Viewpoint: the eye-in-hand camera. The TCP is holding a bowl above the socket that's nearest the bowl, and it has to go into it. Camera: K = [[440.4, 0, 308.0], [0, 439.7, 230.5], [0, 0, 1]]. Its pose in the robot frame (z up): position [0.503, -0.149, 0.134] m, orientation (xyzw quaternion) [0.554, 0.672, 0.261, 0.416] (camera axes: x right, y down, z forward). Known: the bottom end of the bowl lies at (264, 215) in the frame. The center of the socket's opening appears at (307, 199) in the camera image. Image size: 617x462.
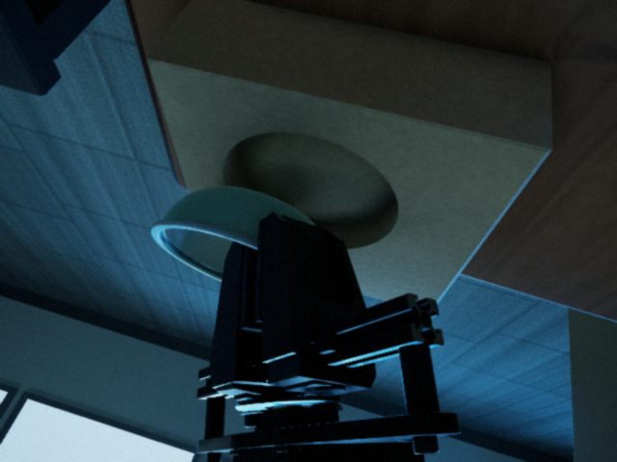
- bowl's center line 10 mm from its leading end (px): (255, 237)
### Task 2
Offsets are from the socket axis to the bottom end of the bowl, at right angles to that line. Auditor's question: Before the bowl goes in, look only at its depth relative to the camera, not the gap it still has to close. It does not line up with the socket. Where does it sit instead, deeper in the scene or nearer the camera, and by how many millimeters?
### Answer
Deeper in the scene, 12.9 mm
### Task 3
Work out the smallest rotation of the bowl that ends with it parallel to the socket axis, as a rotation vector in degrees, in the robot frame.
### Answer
[-3, -10, 0]
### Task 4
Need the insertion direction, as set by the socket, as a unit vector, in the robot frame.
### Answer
[0.00, 0.00, -1.00]
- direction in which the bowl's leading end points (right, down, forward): [0.32, -0.88, 0.36]
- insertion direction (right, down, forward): [0.27, -0.81, 0.52]
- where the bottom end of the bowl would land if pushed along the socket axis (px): (268, 204)
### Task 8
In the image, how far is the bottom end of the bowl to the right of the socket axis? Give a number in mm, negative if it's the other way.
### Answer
-13.6
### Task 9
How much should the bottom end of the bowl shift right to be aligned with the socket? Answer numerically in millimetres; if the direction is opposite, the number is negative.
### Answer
+13.6
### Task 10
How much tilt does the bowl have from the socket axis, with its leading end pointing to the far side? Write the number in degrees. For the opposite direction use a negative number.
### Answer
-10
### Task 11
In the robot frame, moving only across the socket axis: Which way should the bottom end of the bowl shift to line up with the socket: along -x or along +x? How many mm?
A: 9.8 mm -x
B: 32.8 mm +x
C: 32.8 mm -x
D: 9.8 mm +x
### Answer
A
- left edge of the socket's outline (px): (222, 166)
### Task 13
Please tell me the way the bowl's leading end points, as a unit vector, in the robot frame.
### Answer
[-0.17, 0.04, -0.98]
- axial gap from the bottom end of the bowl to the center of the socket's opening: 5.4 mm
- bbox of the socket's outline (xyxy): [223, 132, 398, 249]
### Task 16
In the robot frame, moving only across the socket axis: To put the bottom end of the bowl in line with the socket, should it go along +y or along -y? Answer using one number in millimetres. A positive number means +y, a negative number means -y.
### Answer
+15.9
